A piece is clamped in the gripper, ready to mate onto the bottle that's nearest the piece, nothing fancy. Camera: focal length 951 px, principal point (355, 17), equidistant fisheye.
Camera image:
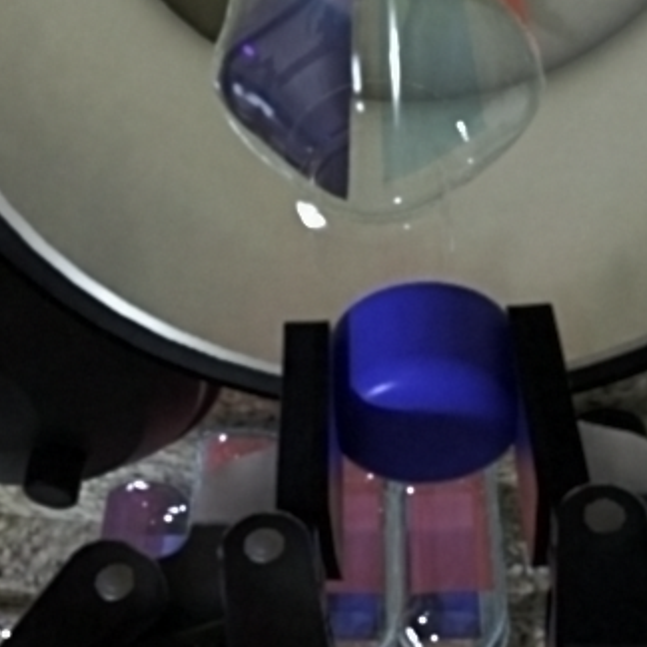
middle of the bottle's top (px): (382, 247)
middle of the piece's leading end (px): (423, 347)
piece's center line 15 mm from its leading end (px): (426, 415)
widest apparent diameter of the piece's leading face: 186 px
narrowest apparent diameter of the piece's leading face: 124 px
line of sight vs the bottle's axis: 47°
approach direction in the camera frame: [0.01, -0.54, 0.84]
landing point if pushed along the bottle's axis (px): (419, 274)
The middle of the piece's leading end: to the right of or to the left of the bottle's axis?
right
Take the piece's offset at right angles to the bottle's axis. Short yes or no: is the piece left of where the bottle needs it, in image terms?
No
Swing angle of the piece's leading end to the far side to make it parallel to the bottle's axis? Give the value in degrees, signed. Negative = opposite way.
-6
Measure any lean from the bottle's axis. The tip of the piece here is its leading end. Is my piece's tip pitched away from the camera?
Yes.
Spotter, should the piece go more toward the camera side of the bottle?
Yes
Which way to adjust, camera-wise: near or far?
Near.
